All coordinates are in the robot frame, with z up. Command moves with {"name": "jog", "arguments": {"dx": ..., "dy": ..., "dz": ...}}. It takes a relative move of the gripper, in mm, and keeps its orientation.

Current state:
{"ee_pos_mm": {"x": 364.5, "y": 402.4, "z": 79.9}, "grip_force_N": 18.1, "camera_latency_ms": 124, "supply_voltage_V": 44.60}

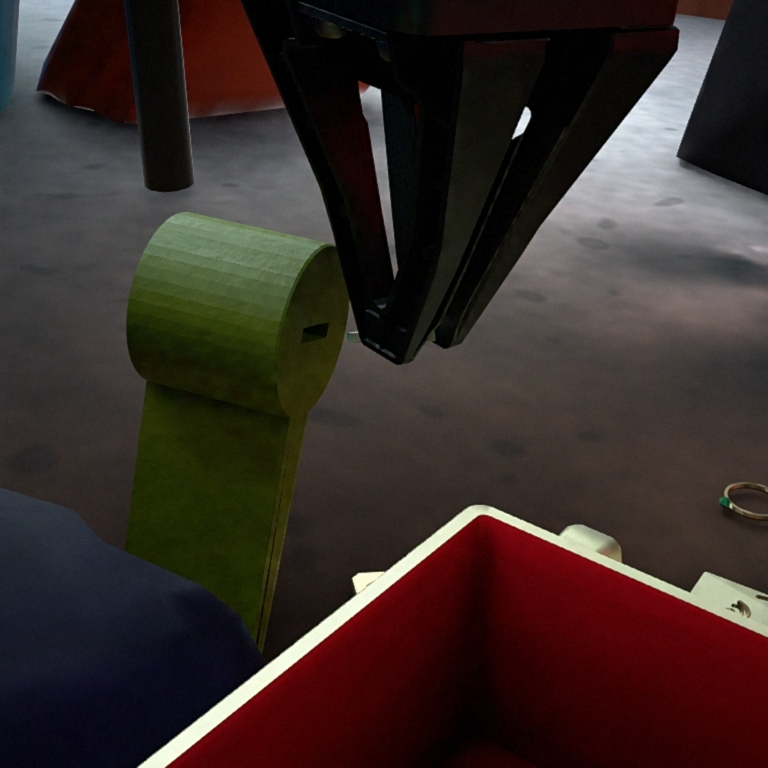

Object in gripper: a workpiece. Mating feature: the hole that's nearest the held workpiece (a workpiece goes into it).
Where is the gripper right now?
{"x": 364.5, "y": 402.4, "z": 79.9}
